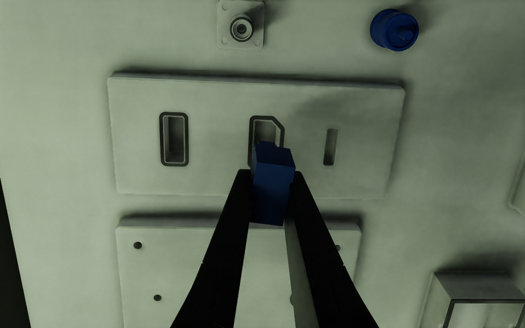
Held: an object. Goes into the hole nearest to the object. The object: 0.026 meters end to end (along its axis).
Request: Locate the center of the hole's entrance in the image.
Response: x=266, y=142
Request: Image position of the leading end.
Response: x=265, y=162
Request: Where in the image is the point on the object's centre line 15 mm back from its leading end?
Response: x=267, y=180
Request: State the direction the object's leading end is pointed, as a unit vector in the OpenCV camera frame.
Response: [-0.06, -0.40, 0.92]
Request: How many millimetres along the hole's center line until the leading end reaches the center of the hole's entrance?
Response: 19.0 mm
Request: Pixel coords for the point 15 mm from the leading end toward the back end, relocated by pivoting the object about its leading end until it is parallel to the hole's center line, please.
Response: x=267, y=180
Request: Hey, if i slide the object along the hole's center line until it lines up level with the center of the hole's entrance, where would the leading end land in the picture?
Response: x=261, y=143
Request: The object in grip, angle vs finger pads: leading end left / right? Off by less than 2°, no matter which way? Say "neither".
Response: neither
